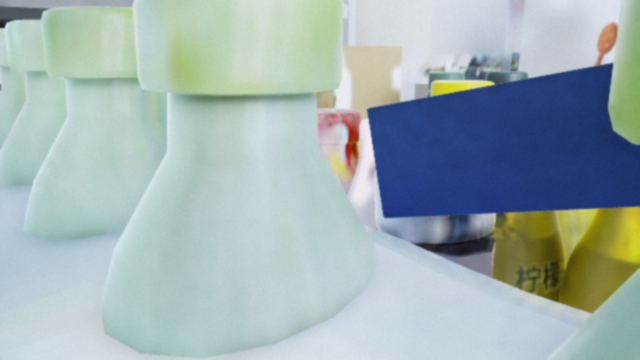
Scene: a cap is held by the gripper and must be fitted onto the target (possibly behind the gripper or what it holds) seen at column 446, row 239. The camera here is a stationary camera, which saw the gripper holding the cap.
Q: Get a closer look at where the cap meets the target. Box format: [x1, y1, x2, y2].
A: [300, 140, 520, 360]
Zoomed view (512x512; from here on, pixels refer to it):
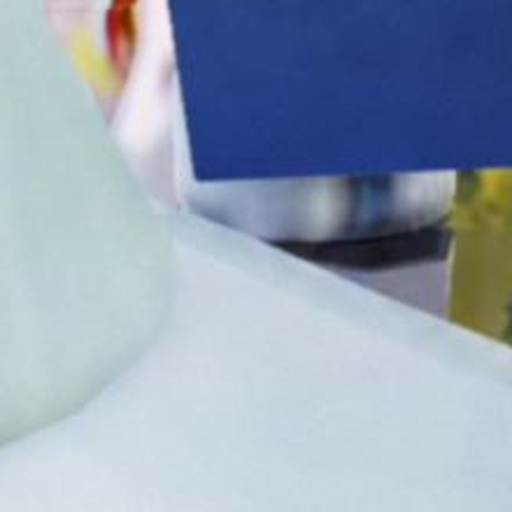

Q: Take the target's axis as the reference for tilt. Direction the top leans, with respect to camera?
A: Away from the camera.

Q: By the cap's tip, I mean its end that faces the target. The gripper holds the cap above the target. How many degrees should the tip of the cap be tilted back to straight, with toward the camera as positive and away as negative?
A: -2°

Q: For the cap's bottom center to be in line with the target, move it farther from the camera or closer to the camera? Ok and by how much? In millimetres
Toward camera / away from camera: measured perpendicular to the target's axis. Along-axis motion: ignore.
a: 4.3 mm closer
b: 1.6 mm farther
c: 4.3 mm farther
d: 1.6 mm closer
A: d

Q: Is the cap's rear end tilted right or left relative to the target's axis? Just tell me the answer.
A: left

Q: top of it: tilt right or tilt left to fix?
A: right

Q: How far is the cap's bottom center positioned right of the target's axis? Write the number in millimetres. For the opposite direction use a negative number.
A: -3.3

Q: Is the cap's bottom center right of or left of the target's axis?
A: left

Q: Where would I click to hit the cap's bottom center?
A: x=313, y=205

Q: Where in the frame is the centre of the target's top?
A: x=340, y=230

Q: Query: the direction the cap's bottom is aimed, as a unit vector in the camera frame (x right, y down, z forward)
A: [0.06, 0.98, 0.17]

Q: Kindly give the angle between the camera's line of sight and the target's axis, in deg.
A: 71°

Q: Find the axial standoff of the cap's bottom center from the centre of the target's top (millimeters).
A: 2.3 mm

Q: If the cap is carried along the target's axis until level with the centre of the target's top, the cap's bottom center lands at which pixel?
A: x=311, y=224

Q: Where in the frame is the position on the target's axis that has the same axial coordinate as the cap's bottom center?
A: x=341, y=211
